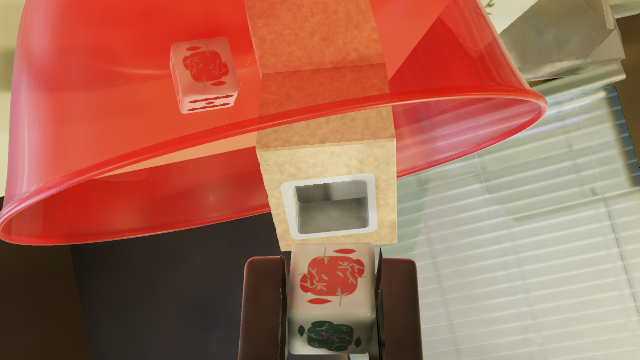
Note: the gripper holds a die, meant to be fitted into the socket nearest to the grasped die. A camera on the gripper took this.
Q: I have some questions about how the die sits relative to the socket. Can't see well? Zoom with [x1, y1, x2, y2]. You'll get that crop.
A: [170, 80, 450, 360]
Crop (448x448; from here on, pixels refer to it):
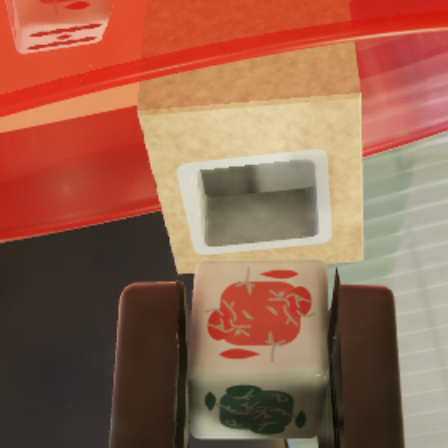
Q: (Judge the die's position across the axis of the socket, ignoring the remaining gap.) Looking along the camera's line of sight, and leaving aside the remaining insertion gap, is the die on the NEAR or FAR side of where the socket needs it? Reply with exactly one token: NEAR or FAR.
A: NEAR
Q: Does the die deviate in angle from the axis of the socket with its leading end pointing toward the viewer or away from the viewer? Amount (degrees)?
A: toward, 1°
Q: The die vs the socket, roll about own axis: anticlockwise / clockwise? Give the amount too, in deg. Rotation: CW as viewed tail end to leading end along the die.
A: clockwise, 7°
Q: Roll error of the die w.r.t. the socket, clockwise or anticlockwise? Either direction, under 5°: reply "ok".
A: clockwise
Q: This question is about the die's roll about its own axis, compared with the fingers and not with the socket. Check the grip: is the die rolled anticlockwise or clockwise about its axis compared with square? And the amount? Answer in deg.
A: 0°
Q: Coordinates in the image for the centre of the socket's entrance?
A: (257, 205)
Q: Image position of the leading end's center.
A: (259, 293)
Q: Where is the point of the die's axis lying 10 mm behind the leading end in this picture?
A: (259, 363)
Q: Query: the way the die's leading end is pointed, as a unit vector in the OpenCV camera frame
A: [0.01, -0.75, 0.66]
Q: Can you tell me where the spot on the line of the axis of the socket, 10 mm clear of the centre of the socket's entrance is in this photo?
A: (258, 262)
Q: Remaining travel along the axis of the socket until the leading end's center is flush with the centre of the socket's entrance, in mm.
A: 18.9 mm
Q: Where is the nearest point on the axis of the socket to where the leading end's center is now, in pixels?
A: (260, 318)
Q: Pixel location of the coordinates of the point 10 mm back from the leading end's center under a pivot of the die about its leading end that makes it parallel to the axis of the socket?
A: (261, 363)
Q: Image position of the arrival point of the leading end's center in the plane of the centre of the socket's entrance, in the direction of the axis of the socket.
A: (256, 178)
